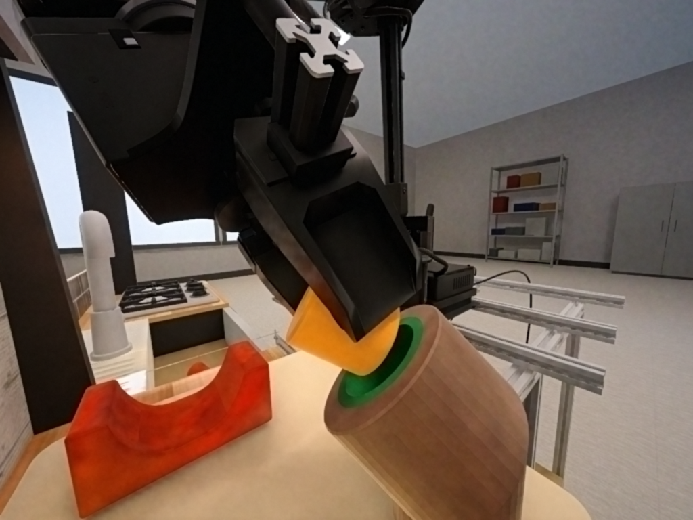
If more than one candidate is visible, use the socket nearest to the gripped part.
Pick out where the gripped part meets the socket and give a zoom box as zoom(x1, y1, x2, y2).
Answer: zoom(260, 230, 460, 430)
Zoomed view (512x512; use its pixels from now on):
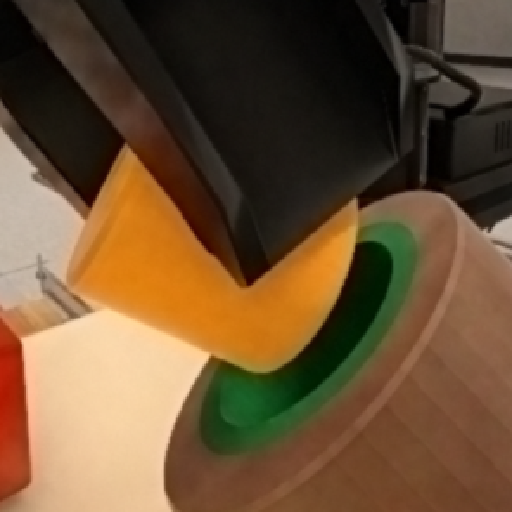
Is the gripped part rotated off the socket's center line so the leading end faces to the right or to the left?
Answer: right
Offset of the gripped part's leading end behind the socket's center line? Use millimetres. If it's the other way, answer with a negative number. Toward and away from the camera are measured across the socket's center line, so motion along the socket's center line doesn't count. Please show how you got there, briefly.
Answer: Leading end at (297, 267), socket at (302, 326)
Gap along the axis ≈ 4.8 mm
Pushed straight in, it lands at (324, 295)
Its miss has a component of 5.1 px away from the viewer
Scale that way ≈ 3.06 px/mm
Offset = 5.1 / 3.06 = 1.7 mm
Answer: 1.7
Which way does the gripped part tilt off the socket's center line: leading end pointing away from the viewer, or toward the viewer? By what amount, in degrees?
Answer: away, 7°
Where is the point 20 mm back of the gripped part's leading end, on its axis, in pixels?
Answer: (152, 198)
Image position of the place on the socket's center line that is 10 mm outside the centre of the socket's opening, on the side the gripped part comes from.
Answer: (244, 266)
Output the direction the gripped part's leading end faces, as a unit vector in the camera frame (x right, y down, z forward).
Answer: [0.87, 0.46, 0.16]
